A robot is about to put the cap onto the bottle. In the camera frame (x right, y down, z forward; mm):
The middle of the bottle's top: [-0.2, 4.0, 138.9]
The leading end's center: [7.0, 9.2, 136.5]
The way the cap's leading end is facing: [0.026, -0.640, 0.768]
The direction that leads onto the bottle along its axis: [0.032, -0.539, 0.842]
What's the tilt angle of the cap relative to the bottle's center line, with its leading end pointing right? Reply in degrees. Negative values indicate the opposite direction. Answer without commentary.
-0.3

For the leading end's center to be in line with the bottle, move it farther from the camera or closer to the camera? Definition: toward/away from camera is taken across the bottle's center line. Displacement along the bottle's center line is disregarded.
Closer

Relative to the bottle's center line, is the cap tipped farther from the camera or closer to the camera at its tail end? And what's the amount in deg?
7.1 degrees farther

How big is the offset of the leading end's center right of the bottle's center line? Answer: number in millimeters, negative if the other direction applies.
7
